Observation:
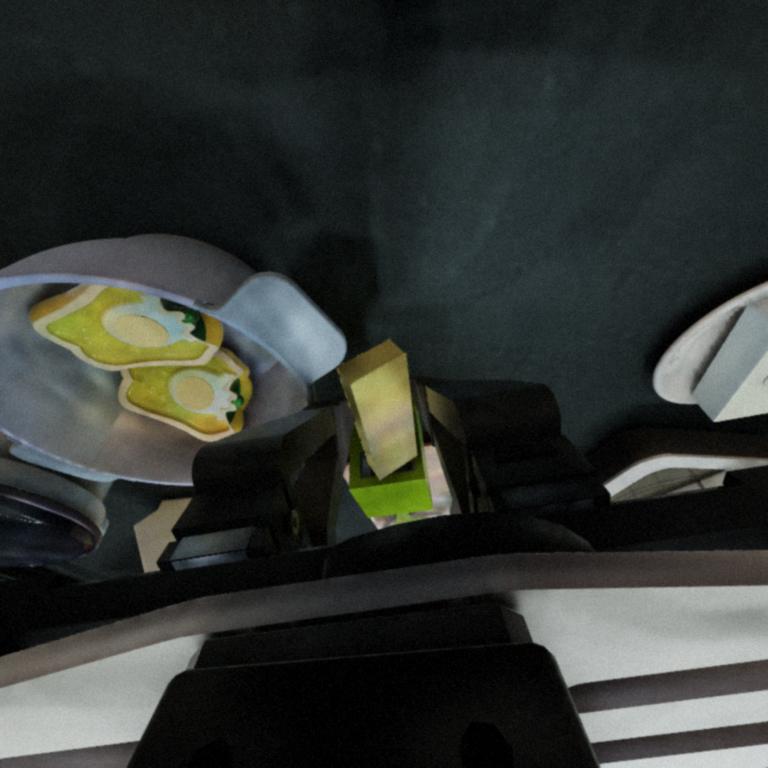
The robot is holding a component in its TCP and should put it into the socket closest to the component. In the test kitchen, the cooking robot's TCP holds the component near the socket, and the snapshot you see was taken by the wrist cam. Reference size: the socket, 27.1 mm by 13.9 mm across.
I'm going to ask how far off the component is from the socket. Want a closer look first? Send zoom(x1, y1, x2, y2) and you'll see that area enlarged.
zoom(320, 320, 490, 490)
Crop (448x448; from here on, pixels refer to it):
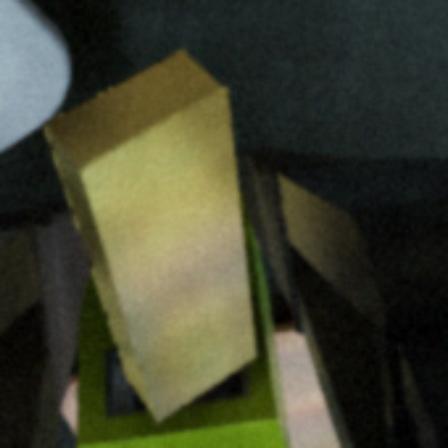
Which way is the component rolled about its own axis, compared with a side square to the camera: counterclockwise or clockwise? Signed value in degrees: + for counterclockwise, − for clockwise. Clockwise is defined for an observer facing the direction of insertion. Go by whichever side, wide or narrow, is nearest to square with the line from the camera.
23
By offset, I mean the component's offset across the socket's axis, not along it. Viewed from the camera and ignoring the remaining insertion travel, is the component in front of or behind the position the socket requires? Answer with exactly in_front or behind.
in_front
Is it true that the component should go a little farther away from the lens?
Yes
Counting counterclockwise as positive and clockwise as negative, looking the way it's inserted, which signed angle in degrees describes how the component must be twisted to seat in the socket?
-30°
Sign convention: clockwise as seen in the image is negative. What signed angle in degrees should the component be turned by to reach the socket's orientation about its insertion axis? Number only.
-30
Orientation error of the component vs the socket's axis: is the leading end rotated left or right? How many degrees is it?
5° left
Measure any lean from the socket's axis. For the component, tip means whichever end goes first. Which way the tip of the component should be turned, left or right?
It should be turned to the right.
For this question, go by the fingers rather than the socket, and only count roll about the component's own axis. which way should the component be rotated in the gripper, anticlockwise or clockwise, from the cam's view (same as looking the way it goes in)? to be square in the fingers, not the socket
clockwise
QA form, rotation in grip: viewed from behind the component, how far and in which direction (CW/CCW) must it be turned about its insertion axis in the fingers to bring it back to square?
28° CW
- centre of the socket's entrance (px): [175, 372]
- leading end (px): [193, 371]
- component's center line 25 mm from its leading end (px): [178, 303]
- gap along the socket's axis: 3.4 mm
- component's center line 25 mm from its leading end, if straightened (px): [168, 307]
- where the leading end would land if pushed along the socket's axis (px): [196, 378]
